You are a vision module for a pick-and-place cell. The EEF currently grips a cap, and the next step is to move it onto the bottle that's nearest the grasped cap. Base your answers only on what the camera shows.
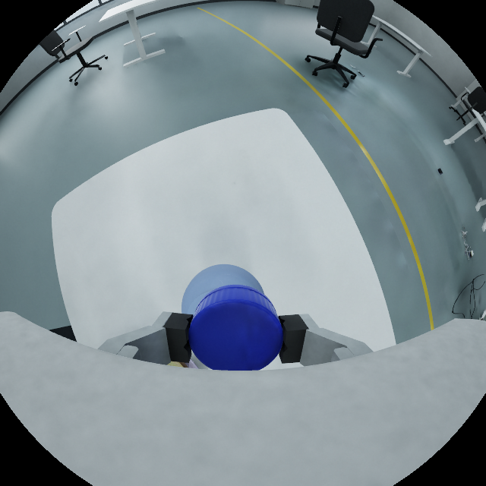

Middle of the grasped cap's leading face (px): [235, 322]
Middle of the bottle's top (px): [218, 322]
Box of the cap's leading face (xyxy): [195, 284, 276, 354]
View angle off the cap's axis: 29 degrees
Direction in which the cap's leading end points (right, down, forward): [-0.03, -0.10, 0.99]
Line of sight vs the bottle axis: 13 degrees
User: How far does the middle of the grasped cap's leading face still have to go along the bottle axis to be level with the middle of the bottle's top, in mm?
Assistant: Can't tell exactly from nearly end-on: about 0 to 11 mm. A look from the side would help.
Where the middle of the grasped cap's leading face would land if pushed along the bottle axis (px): [235, 319]
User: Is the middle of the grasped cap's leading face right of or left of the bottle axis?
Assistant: Right
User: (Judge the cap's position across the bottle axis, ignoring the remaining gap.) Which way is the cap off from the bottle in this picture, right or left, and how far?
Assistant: Right, 9 mm
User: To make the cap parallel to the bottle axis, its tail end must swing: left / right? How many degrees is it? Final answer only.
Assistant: Right, 1 degree
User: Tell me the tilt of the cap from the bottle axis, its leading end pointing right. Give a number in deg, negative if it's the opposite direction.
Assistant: +1
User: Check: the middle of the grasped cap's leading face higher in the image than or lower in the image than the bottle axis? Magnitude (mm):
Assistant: Higher, 2 mm
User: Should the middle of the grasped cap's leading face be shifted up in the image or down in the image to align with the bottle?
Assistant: Down
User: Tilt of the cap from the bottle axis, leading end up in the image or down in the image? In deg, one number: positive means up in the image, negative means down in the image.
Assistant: +16
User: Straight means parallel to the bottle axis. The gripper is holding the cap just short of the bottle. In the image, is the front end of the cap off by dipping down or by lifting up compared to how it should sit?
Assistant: up
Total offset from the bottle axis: 9 mm
